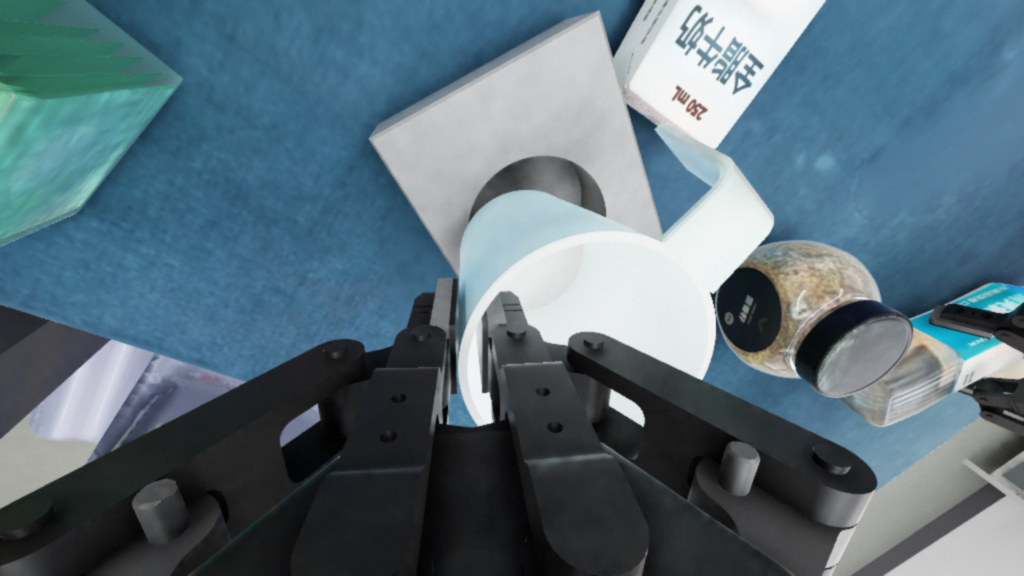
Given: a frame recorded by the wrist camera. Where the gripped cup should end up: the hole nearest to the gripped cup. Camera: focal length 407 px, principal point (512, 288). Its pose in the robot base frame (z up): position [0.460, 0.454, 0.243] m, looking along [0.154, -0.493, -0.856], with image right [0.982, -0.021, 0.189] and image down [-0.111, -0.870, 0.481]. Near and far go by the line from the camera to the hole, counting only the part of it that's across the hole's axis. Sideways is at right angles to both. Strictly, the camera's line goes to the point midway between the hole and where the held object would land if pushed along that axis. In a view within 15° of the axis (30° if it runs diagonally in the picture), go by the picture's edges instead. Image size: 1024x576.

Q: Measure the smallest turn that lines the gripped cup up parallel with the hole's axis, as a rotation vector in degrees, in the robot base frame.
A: [6, 1, 0]

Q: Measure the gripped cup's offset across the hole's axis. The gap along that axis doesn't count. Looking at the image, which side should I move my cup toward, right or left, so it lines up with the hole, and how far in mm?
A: Right, 13.5 mm

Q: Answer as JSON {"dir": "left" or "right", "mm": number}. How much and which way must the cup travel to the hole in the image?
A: {"dir": "right", "mm": 13.5}

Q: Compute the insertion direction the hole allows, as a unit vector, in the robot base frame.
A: [0.00, 0.00, -1.00]

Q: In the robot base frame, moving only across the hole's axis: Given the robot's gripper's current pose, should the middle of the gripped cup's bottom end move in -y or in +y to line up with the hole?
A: +y

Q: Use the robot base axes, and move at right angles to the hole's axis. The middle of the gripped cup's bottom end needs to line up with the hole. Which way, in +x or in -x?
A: +x

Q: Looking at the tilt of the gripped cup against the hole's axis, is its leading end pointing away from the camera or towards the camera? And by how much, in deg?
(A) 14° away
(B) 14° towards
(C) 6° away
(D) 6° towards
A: C

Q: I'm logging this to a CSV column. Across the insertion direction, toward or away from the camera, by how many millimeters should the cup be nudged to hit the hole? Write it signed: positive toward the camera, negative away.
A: 5.2

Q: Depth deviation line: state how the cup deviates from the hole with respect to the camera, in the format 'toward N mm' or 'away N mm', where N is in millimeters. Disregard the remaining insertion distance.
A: away 5.2 mm

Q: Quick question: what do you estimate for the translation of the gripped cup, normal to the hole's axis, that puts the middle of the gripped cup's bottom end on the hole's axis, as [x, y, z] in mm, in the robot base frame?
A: [9.4, 11.0, 0.0]

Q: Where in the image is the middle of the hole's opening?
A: (539, 228)

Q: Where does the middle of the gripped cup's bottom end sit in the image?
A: (524, 254)

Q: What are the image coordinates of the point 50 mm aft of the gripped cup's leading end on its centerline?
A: (548, 292)

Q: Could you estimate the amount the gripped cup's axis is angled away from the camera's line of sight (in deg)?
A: 21°

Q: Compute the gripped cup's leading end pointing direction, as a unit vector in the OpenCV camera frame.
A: [-0.17, -0.38, 0.91]

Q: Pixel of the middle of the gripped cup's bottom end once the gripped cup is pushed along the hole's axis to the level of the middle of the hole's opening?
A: (521, 249)
